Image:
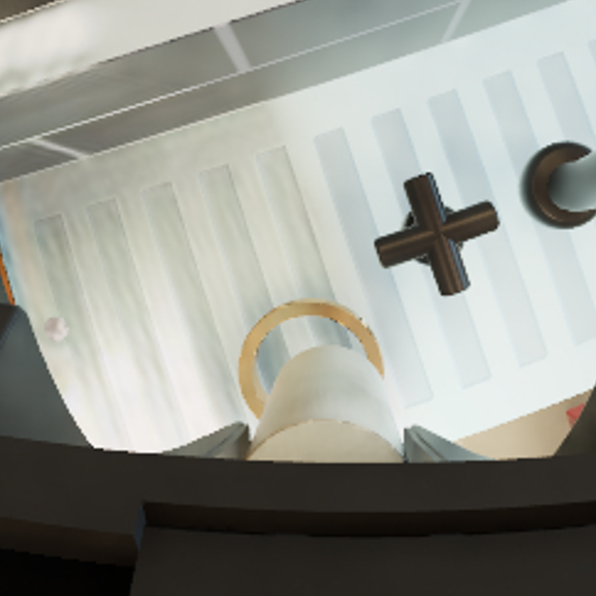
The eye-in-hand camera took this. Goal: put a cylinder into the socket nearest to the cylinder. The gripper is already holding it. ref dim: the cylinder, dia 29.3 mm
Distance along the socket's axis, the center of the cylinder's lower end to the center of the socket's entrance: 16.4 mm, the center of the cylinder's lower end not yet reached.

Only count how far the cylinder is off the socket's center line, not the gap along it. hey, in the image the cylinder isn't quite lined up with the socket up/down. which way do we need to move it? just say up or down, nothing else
up
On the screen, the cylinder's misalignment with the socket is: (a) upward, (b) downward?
(b) downward
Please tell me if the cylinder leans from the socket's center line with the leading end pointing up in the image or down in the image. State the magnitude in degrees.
up, 0.7 deg
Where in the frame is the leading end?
(328, 399)
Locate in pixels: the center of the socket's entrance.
(310, 372)
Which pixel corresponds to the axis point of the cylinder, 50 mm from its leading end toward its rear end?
(327, 446)
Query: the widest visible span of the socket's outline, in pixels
117 px
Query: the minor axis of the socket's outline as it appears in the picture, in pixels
112 px
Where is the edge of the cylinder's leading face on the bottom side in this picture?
(328, 452)
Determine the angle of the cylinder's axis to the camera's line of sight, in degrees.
11.6 deg
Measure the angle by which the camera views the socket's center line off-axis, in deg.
9.3 deg
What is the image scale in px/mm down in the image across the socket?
3.5
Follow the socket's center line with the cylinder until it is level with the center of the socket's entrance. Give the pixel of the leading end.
(329, 388)
